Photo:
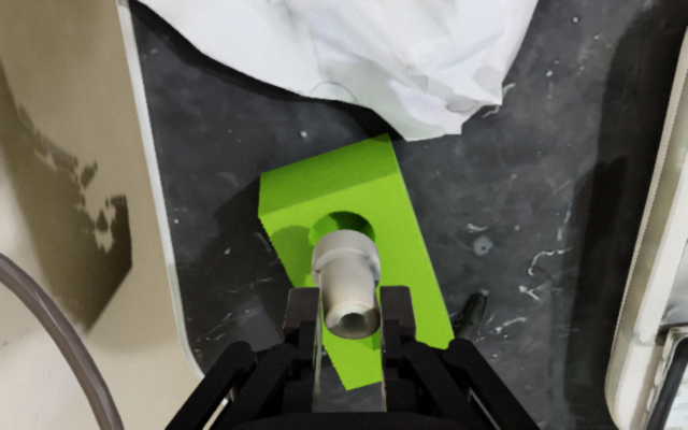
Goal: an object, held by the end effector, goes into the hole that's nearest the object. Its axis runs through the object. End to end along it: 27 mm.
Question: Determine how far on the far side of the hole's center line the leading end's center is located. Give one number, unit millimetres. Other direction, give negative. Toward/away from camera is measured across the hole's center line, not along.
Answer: -9.3

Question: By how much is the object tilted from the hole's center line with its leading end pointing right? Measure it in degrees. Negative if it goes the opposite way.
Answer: 4

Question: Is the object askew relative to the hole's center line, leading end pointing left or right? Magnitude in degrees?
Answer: 4 degrees right

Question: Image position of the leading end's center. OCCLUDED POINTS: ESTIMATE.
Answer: (345, 256)

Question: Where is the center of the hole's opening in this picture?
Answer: (341, 239)

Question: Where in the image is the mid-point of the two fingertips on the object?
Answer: (350, 303)

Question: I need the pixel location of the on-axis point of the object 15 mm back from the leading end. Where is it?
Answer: (345, 289)

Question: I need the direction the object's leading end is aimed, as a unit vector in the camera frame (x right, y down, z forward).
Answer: [0.01, -0.58, 0.81]

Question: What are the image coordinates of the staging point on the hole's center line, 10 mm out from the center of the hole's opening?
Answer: (343, 258)

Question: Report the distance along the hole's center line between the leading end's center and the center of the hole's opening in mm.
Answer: 20.8 mm

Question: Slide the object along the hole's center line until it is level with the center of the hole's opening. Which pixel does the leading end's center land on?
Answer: (341, 216)

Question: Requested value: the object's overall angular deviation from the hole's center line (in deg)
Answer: 4
